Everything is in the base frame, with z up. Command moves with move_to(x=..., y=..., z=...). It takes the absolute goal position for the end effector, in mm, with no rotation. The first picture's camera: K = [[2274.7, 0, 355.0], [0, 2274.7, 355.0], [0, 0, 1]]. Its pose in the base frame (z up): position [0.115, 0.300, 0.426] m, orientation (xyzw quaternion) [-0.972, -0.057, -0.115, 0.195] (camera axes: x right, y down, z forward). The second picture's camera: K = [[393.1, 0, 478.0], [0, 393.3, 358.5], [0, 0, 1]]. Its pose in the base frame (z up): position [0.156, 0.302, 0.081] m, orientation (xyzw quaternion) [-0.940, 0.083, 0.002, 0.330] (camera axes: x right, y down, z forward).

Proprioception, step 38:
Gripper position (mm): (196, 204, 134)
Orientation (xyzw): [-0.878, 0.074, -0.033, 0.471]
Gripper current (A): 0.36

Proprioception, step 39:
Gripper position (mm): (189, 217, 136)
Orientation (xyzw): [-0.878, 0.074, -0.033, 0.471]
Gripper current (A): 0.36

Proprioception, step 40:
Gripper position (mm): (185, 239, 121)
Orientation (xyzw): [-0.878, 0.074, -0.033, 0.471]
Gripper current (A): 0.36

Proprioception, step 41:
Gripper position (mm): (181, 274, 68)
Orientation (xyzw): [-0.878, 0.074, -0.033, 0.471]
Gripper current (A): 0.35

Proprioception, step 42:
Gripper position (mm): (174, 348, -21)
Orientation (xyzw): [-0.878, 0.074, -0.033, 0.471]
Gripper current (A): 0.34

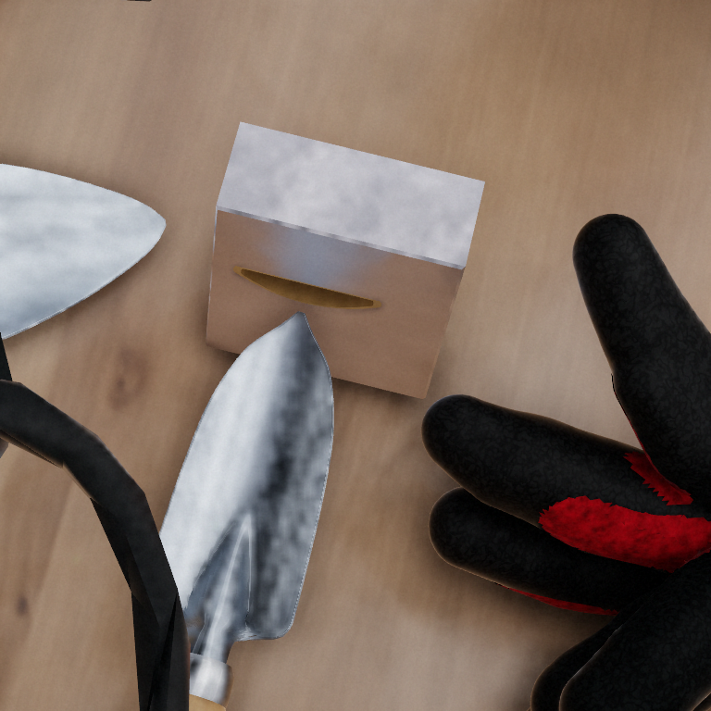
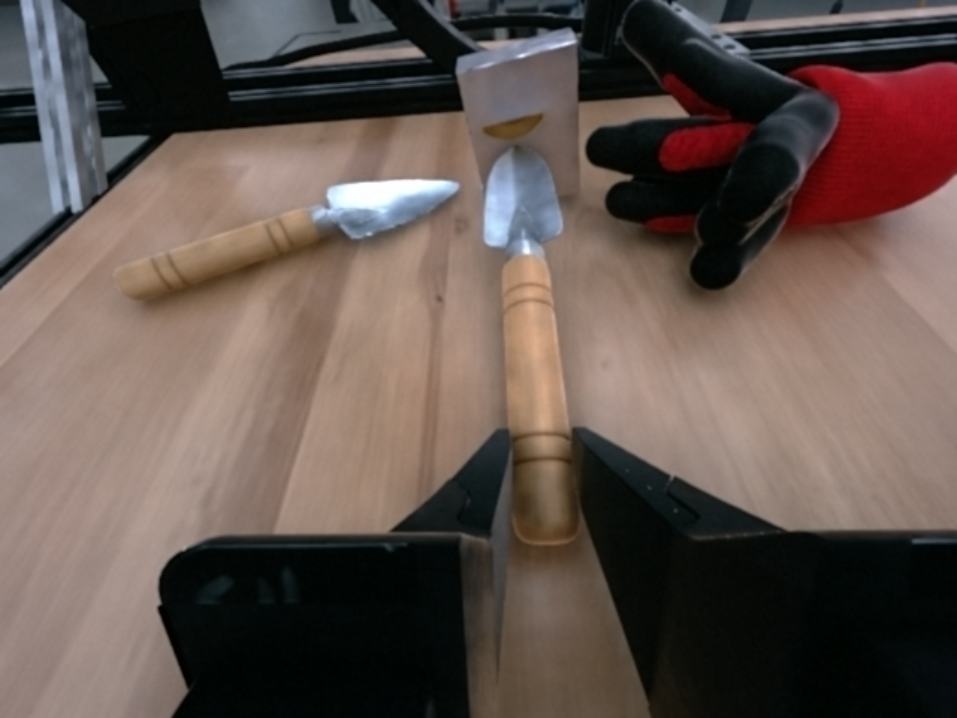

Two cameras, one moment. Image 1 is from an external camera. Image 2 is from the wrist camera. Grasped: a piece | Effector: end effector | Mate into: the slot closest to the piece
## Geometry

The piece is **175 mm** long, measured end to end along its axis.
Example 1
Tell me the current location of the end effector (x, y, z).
(174, 348, -21)
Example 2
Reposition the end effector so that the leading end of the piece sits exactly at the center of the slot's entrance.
move_to(x=173, y=350, z=-15)
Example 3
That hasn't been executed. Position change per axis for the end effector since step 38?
(-22, 144, -155)
